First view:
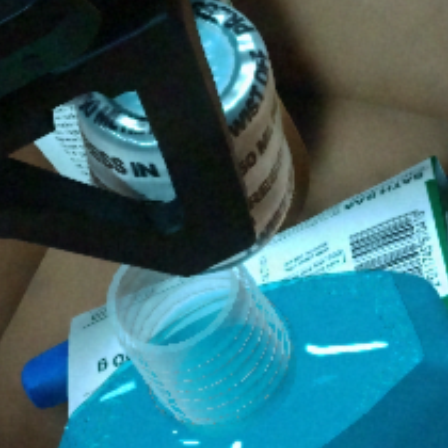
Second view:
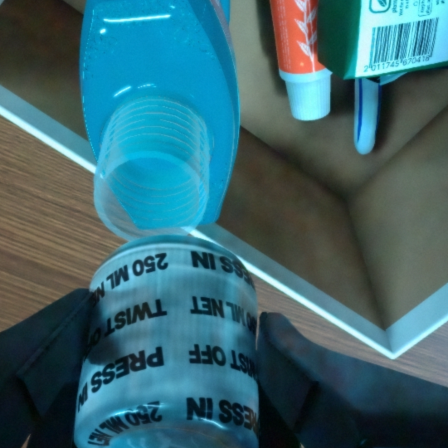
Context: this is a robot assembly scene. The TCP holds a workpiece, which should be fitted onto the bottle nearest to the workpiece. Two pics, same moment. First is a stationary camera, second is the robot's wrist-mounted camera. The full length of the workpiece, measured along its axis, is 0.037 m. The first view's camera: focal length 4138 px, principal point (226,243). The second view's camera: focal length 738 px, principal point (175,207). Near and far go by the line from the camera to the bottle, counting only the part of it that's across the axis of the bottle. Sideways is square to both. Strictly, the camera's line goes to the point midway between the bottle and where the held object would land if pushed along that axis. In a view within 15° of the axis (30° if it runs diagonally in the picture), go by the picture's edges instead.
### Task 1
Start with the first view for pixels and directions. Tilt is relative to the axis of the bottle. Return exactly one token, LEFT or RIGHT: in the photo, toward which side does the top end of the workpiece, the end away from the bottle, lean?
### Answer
RIGHT

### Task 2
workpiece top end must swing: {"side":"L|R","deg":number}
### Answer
{"side":"L","deg":13}

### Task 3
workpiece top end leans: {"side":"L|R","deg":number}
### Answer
{"side":"R","deg":13}

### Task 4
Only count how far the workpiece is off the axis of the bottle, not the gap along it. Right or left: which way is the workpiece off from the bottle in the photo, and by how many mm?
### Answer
Right, 11.6 mm

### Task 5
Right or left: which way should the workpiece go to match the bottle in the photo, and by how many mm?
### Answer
Left, 11.6 mm

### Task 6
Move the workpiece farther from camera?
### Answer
No

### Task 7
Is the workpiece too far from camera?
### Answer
Yes
